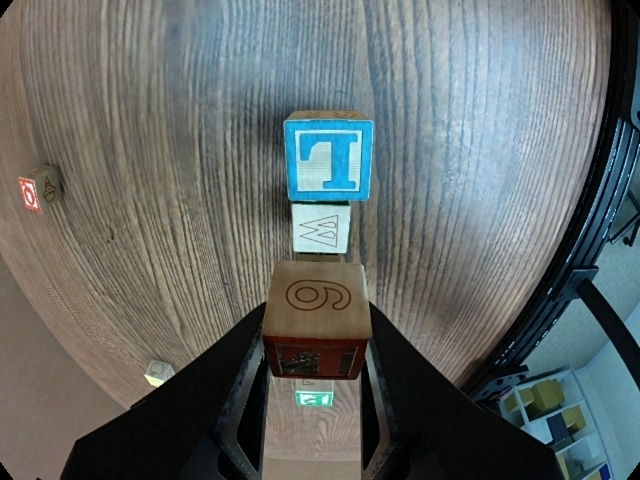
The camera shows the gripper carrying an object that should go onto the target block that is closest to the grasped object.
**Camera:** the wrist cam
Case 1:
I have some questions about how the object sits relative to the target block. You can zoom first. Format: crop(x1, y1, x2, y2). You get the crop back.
crop(160, 120, 450, 410)
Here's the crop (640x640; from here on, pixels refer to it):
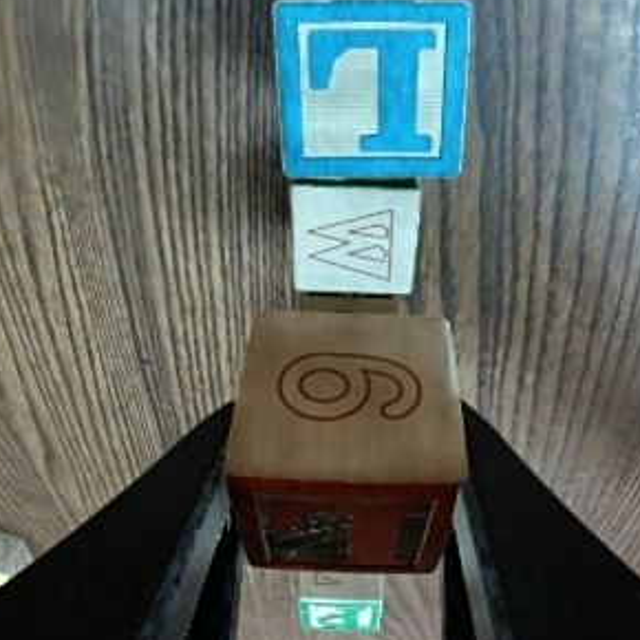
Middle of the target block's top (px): (353, 243)
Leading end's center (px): (349, 374)
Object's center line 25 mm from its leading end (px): (344, 506)
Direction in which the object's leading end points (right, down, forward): [0.02, -0.62, 0.78]
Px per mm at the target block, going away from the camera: 3.6
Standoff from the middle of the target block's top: 48.0 mm
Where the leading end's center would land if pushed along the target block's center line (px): (355, 230)
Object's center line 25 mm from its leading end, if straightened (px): (343, 498)

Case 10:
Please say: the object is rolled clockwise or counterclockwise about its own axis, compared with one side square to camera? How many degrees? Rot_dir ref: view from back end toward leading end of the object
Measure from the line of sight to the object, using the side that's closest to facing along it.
0°

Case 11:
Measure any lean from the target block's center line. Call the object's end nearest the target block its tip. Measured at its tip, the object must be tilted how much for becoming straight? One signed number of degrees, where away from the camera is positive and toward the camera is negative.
+5°

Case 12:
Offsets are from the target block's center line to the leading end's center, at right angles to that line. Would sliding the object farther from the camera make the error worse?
No

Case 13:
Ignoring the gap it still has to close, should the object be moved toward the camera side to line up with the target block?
No

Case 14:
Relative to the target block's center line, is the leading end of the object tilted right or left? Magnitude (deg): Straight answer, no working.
0°
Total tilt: 5°
